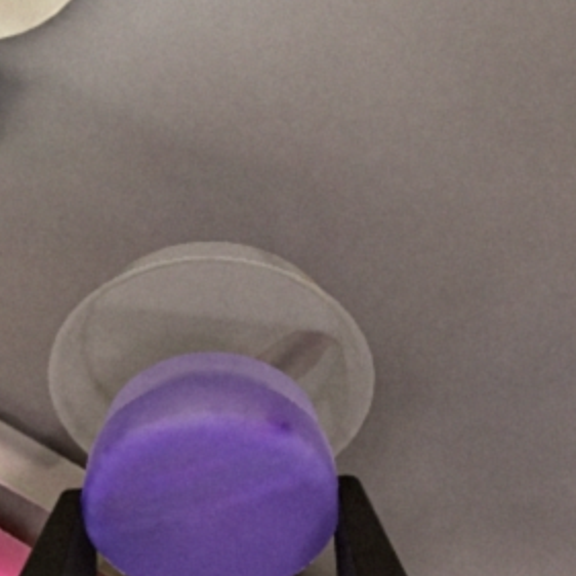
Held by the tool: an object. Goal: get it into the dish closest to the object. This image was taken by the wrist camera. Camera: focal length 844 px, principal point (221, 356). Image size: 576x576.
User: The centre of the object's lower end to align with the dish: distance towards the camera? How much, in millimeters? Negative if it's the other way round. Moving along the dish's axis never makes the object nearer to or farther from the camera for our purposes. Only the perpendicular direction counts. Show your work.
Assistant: Leading end at (211, 441), dish at (211, 390)
Gap along the axis ≈ 13.2 mm
Pushed straight in, it lands at (212, 389)
Its miss has a component of 1.0 px closer to the camera
Scale that way ≈ 3.96 px/mm
Offset = 1.0 / 3.96 = 0.3 mm
Answer: -0.3
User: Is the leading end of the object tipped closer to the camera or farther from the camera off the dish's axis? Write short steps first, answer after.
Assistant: If it were straight, the object would be seen about 46° from end-on
It's seen about 39° from end-on
Its back end leans 46 - 39 = 7° closer to the camera, so its leading end points farther from the camera
Answer: Farther
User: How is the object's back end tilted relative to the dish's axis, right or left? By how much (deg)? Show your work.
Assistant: Leading end at (211, 441)
10 mm back along its center line: (211, 480)
If it were straight, that would be at (210, 485)
The difference has a component of 0.8 px right
At about 6.1 px/mm, that's 0.8 / 6.1 = 0.1 mm
Its back end leans asin(0.1 / 10) = 1° that way, so its leading end points left
Answer: Right, 1 degree
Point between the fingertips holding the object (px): (211, 498)
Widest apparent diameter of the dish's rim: 306 px
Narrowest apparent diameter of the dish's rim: 225 px
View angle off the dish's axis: 43 degrees
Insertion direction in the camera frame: [0.01, -0.65, 0.76]
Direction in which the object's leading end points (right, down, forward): [0.00, -0.55, 0.84]
